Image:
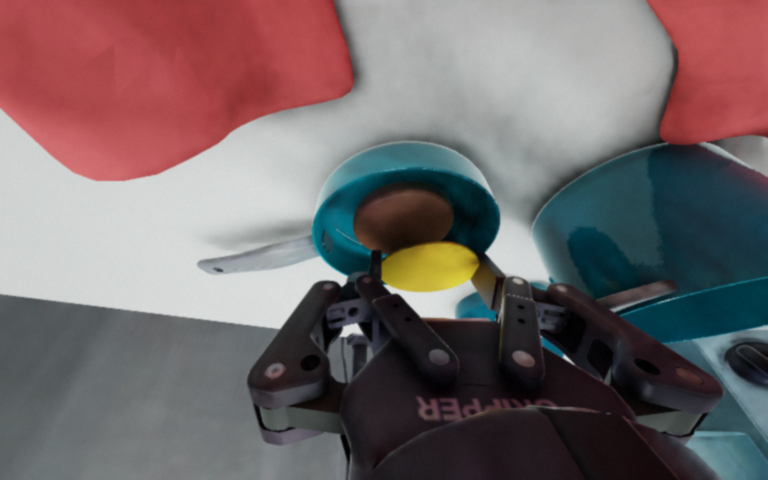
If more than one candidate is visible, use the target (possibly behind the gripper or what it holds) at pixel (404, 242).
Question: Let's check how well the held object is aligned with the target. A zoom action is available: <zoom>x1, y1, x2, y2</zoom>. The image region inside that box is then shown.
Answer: <zoom>290, 120, 610, 440</zoom>
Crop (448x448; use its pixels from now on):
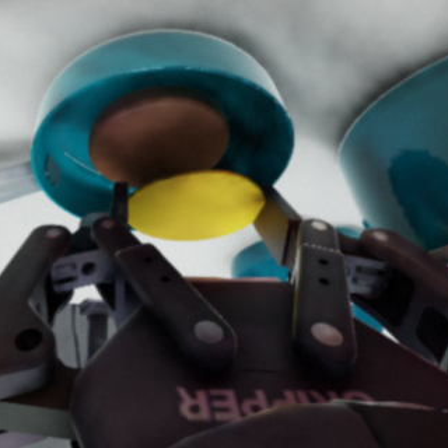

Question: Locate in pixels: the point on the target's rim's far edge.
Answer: (171, 227)

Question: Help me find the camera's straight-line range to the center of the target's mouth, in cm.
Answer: 15.5 cm

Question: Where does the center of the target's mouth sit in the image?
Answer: (160, 171)

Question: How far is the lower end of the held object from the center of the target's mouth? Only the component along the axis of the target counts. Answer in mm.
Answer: 7.9 mm

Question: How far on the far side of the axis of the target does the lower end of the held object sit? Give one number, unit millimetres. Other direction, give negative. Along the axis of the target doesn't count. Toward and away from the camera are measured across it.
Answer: 22.0

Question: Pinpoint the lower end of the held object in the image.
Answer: (192, 208)
